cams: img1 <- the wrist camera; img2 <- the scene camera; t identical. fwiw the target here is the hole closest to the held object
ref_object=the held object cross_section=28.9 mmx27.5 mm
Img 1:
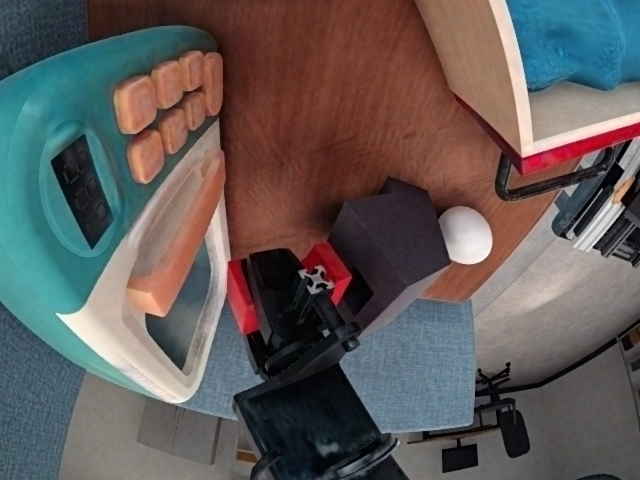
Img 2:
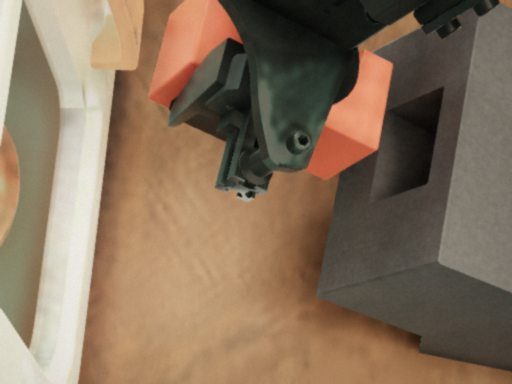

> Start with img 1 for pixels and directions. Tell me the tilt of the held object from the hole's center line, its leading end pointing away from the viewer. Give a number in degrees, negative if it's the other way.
1.9

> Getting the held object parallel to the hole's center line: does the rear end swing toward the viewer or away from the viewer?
away

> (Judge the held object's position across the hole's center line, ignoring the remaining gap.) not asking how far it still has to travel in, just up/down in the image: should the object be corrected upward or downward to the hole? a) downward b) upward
a

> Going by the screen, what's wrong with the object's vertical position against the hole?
It's high

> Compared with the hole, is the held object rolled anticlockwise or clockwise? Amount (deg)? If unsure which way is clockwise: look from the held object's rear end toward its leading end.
5.9° anticlockwise

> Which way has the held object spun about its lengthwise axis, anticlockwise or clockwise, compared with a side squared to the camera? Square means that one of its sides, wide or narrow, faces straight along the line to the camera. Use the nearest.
anticlockwise

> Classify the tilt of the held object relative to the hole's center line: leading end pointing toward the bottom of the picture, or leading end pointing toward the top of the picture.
down

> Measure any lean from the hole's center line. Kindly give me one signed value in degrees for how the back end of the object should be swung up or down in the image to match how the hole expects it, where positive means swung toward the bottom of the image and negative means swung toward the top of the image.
+3.0°

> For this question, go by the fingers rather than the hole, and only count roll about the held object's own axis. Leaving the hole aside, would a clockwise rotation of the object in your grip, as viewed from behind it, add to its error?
No

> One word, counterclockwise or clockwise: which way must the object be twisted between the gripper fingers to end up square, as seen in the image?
clockwise
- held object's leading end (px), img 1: (332, 274)
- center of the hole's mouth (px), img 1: (351, 287)
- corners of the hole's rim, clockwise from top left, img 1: (348, 255), (374, 294), (354, 316), (332, 281)
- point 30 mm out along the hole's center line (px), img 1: (309, 303)
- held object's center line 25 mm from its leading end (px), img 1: (295, 284)
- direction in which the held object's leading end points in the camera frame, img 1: [0.84, -0.16, 0.52]
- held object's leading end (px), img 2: (359, 123)
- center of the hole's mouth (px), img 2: (406, 146)
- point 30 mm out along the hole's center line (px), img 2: (319, 107)
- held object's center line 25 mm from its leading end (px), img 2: (287, 88)
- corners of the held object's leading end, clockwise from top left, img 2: (342, 97), (394, 63), (379, 150), (326, 181)
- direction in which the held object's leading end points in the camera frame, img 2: [0.85, 0.38, 0.37]
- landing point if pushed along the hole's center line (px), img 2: (389, 135)
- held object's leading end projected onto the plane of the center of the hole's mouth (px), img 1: (346, 269)

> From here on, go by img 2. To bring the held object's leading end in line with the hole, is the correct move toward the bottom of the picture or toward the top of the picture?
down
